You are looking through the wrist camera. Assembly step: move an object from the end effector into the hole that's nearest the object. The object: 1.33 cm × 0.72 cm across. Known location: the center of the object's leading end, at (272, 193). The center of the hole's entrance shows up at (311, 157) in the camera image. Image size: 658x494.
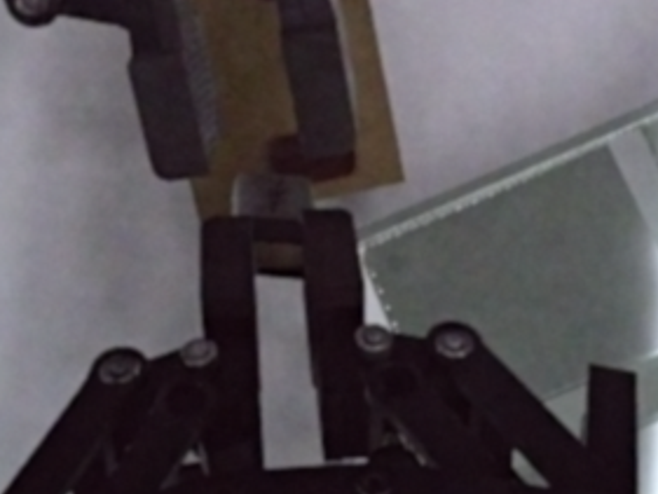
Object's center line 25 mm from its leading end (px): (279, 269)
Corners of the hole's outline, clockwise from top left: (262, 140), (348, 121), (359, 174), (274, 192)
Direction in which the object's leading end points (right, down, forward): [-0.05, -0.26, 0.96]
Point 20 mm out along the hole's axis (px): (319, 201)
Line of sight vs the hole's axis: 24 degrees
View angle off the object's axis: 27 degrees
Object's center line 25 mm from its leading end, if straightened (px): (279, 267)
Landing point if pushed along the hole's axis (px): (266, 119)

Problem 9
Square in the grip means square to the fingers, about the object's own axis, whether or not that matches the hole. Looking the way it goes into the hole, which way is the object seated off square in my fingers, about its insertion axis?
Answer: Clockwise

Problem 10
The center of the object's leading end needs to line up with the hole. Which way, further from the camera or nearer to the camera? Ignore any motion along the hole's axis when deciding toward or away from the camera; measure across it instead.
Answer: Further

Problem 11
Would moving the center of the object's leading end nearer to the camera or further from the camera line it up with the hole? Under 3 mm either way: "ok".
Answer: Further

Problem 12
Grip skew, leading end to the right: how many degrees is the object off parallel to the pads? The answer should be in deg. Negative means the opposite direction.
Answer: 0

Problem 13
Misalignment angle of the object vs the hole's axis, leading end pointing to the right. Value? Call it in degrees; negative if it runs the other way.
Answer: 0

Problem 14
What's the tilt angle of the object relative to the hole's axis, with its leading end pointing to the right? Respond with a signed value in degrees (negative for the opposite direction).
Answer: 0

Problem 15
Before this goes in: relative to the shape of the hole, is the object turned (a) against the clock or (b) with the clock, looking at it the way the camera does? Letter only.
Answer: b

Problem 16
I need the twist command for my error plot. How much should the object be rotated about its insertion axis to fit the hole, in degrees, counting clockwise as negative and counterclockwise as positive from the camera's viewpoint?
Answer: 19°
